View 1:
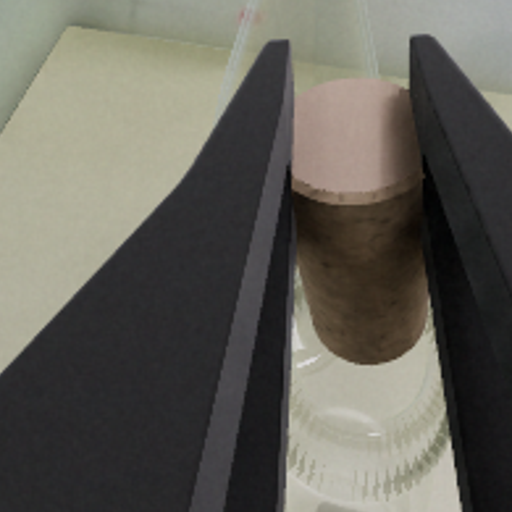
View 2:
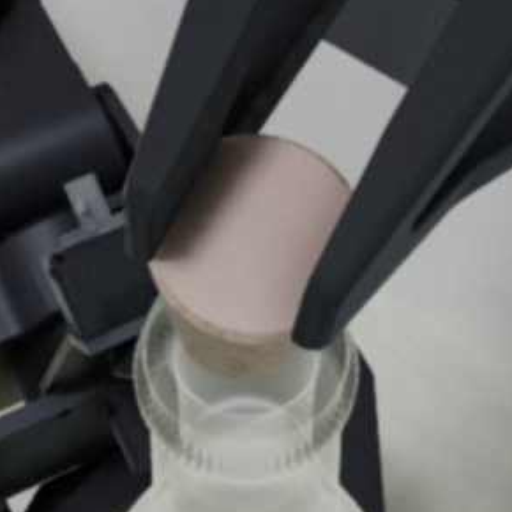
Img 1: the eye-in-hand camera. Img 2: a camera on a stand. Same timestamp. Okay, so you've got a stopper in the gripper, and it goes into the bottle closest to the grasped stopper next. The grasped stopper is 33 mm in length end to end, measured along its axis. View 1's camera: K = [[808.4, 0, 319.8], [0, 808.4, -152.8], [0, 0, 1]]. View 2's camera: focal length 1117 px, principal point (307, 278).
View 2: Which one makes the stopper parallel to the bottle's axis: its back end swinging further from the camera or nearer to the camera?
Further

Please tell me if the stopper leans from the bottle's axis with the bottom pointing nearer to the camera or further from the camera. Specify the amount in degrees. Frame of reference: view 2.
Further, 12°

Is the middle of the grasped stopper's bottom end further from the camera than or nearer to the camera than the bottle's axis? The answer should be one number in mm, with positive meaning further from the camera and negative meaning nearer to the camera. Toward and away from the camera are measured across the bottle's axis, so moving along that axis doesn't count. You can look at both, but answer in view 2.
-0.1

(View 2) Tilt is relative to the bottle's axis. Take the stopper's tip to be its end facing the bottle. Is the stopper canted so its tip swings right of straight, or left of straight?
Left

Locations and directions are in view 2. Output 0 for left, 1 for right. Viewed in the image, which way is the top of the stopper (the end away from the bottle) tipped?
1

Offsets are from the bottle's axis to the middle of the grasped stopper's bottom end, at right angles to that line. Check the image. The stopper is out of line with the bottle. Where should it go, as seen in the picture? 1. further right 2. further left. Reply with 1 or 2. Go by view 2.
1

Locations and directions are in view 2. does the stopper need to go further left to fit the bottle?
no

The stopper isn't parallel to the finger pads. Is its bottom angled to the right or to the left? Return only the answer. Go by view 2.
Left

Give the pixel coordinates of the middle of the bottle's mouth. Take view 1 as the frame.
(362, 336)

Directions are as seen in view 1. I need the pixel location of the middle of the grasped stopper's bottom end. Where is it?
(369, 313)

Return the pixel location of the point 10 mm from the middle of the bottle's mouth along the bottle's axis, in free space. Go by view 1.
(368, 298)

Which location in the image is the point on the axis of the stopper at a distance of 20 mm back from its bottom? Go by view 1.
(360, 208)

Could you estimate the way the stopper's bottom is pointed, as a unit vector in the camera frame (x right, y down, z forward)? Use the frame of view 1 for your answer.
[0.09, 0.92, 0.38]

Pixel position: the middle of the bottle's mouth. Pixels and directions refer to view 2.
(246, 337)

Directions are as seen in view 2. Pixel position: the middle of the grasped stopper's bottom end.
(241, 318)

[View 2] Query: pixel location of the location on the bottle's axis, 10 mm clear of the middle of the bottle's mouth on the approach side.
(246, 302)

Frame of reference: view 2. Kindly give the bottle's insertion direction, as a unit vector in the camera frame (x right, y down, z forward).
[-0.05, 0.49, 0.87]

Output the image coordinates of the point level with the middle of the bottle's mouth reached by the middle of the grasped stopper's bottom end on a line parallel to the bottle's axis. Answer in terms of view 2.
(241, 337)

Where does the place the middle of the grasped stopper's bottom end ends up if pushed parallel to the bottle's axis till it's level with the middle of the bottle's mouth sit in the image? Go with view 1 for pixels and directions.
(366, 333)

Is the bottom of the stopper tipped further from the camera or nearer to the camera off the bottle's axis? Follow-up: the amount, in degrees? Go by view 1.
Nearer, 7°

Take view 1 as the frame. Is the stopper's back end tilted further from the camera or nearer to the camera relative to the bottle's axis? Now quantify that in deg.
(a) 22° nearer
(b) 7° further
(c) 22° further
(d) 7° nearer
b

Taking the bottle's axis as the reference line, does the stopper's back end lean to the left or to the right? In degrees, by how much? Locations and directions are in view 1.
Left, 10°

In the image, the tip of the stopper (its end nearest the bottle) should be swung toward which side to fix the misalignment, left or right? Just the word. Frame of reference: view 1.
left
